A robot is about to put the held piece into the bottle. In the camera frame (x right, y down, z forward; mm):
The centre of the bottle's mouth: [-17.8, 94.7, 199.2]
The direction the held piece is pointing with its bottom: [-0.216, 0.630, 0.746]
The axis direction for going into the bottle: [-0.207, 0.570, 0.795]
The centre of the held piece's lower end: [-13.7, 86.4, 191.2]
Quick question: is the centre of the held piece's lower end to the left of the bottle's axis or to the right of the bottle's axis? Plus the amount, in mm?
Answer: right, 1.7 mm
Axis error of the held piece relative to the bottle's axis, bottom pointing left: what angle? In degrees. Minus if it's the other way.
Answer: 1
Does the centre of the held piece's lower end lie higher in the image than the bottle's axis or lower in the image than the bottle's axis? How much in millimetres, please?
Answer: higher, 2.0 mm
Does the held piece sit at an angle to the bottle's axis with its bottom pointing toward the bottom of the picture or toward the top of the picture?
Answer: down
